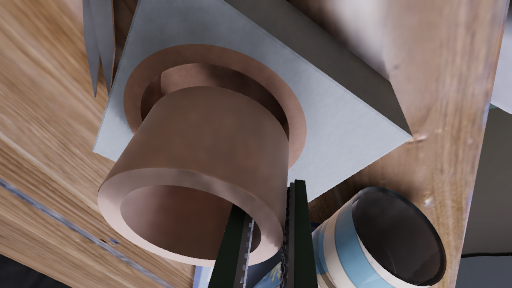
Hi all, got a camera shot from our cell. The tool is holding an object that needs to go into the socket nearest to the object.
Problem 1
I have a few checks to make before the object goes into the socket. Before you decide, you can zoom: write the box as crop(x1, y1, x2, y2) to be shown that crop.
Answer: crop(80, 0, 340, 260)
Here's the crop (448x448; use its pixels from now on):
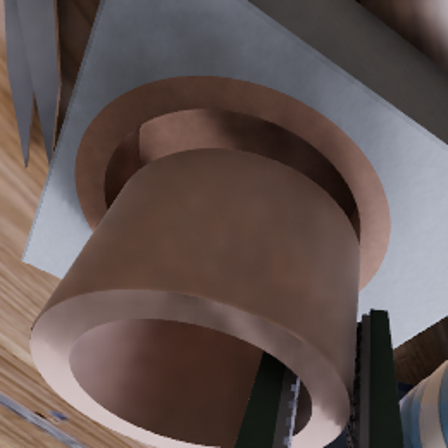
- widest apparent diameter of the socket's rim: 264 px
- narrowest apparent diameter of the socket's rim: 188 px
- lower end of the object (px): [237, 253]
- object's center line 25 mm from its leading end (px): [217, 314]
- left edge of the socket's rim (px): [104, 184]
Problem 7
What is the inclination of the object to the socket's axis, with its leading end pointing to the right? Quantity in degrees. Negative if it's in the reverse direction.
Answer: 0
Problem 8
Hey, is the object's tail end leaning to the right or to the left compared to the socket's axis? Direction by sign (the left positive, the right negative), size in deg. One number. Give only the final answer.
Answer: 0
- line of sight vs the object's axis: 47 degrees
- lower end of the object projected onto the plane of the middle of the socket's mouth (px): [240, 244]
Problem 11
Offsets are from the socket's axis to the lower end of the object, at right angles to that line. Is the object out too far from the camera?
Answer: Yes
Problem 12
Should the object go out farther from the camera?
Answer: No
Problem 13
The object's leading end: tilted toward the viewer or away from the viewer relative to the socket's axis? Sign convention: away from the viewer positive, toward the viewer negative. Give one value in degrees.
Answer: 0
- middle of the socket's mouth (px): [231, 227]
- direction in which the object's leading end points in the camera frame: [0.13, -0.69, 0.71]
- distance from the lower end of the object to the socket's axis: 8 mm
